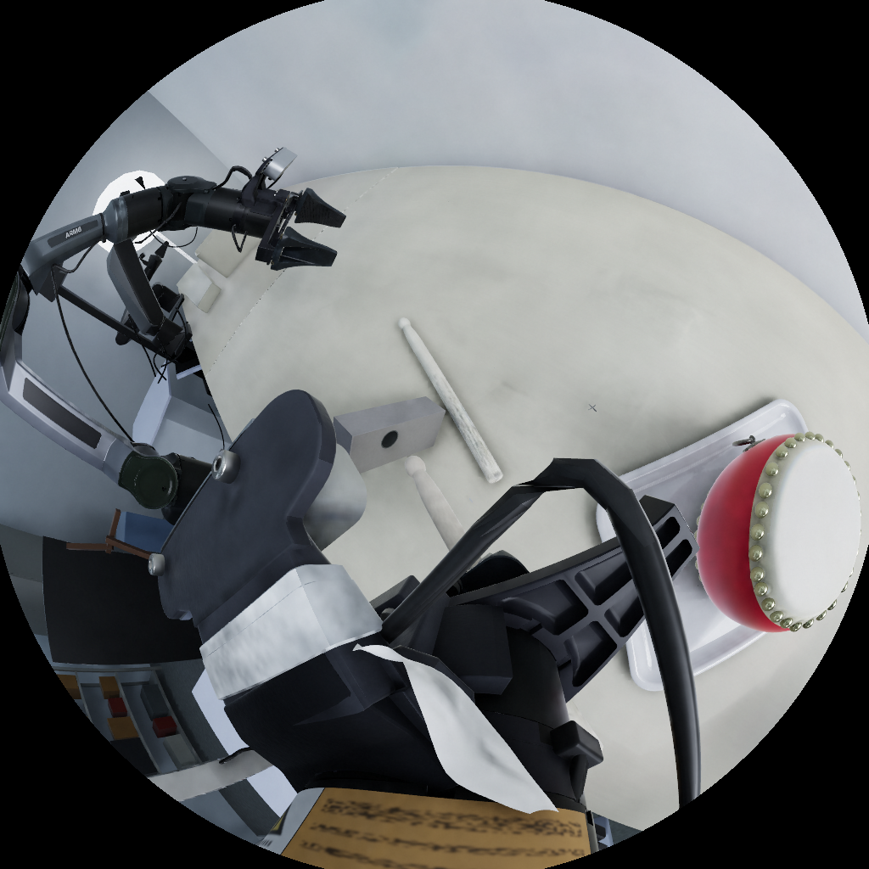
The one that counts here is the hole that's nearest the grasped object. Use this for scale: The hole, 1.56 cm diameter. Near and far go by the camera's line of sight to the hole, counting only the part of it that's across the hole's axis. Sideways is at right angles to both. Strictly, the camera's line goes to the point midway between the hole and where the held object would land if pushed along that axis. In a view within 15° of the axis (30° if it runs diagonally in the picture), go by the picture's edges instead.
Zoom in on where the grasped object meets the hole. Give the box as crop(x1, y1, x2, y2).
crop(360, 410, 470, 520)
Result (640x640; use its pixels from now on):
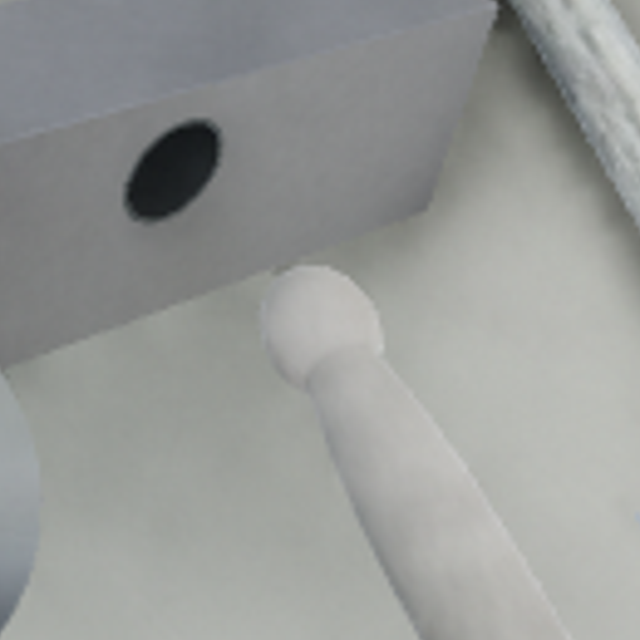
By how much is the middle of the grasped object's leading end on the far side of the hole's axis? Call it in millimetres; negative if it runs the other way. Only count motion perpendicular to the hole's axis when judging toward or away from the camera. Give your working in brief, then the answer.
Leading end at (292, 281), hole at (174, 171)
Gap along the axis ≈ 24.8 mm
Pushed straight in, it lands at (174, 174)
Its miss has a component of 2.1 px further from the camera
Scale that way ≈ 4.11 px/mm
Offset = 2.1 / 4.11 = 0.5 mm
Answer: 0.5
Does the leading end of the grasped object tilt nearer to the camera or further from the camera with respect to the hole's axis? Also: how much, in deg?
13° further
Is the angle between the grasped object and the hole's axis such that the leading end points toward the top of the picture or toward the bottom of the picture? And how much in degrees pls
14° up
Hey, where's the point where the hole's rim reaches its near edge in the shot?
(149, 149)
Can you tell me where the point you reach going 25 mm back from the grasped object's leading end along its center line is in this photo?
(368, 417)
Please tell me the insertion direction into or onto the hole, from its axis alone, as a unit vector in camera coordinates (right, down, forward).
[-0.69, -0.55, 0.48]
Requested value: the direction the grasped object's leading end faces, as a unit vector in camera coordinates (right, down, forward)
[-0.42, -0.61, 0.67]
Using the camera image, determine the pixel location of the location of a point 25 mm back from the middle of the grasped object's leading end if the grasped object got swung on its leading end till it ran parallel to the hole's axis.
(424, 399)
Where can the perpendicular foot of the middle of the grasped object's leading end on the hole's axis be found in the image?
(291, 278)
